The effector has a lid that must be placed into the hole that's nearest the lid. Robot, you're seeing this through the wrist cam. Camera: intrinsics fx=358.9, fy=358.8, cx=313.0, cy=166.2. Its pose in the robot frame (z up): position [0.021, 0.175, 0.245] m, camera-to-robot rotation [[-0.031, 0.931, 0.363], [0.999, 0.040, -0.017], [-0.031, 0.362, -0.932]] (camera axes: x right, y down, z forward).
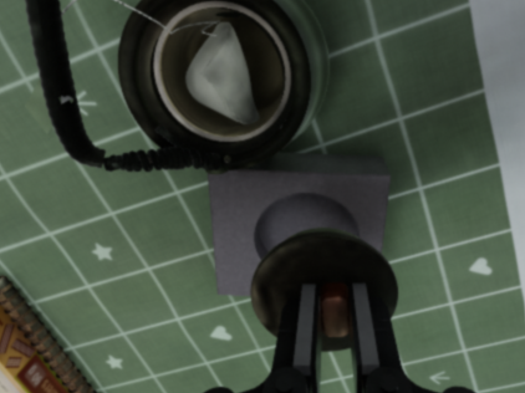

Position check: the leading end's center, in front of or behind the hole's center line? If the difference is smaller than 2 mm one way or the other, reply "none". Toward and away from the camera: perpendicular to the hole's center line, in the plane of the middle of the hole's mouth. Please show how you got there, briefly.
Leading end at (323, 275), hole at (306, 240)
Gap along the axis ≈ 46.3 mm
Pushed straight in, it lands at (324, 221)
Its miss has a component of 19.8 px toward the viewer
Scale that way ≈ 1.54 px/mm
Offset = 19.8 / 1.54 = 12.9 mm
Answer: in front
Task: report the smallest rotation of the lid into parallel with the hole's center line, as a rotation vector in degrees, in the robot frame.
[1, -1, 0]
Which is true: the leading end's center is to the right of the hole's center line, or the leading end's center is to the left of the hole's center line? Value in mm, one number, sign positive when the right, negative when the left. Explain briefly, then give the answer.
Leading end at (323, 275), hole at (306, 240)
Gap along the axis ≈ 46.3 mm
Pushed straight in, it lands at (324, 221)
Its miss has a component of 16.4 px to the right
Scale that way ≈ 1.78 px/mm
Offset = 16.4 / 1.78 = 9.2 mm
Answer: 9.2
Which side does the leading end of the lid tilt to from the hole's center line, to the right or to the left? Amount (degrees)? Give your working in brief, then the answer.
Leading end at (323, 275)
20 mm back along its center line: (324, 309)
If it were straight, that would be at (323, 308)
The difference has a component of 0.7 px to the right
At about 2.61 px/mm, that's 0.7 / 2.61 = 0.3 mm
Its back end leans asin(0.3 / 20) = 1° that way, so its leading end points to the left
Answer: 1 degree left
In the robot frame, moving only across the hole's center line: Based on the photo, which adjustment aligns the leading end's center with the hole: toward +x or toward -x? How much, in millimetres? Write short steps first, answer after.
Move to the right ≈ -9.2 mm, along [0.01, 1.00, 0.00]
Move away from the viewer ≈ 12.9 mm, along [1.00, -0.01, 0.00]
x: -9.2 × 0.01 + 12.9 × 1.0 = 12.8 mm
Answer: 12.8 mm +x
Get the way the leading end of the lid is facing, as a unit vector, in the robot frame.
[-0.02, -0.01, -1.00]
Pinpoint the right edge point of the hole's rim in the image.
(359, 243)
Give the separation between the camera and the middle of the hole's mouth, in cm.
20.9 cm
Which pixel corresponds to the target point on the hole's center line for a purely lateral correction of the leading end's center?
(301, 297)
